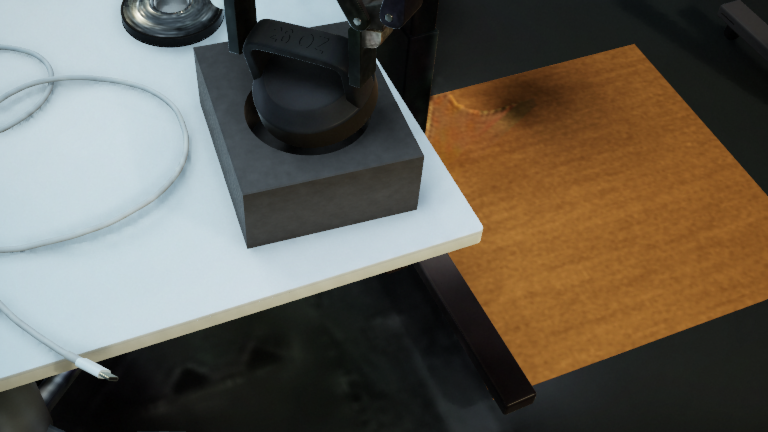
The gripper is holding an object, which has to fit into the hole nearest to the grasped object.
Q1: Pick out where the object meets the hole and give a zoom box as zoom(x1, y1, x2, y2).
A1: zoom(210, 0, 450, 240)
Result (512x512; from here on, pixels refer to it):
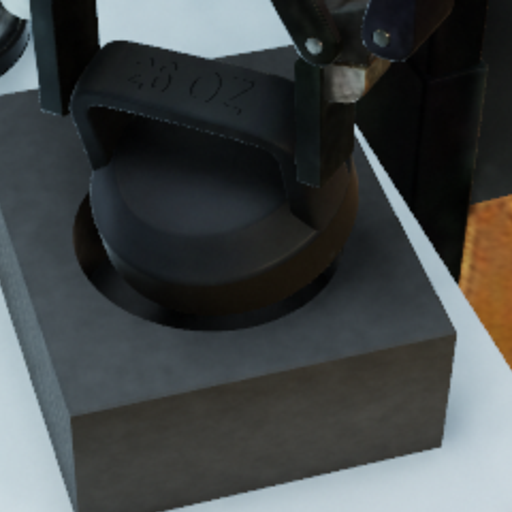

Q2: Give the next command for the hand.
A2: Tilt the object's tail end 12° right and 10° away from the camera, pivoting on its bottom. Shift the object 6 mm left. Then push it straight in.
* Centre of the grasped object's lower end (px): (230, 207)
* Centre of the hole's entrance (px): (209, 233)
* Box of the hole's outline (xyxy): [72, 143, 344, 331]
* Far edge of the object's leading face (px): (225, 105)
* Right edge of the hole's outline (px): (345, 234)
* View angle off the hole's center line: 46°
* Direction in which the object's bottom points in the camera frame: [0.14, 0.49, 0.86]
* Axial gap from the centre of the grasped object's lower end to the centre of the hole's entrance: 10 mm
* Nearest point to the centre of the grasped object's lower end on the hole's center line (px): (209, 207)
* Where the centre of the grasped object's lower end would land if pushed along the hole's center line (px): (230, 232)
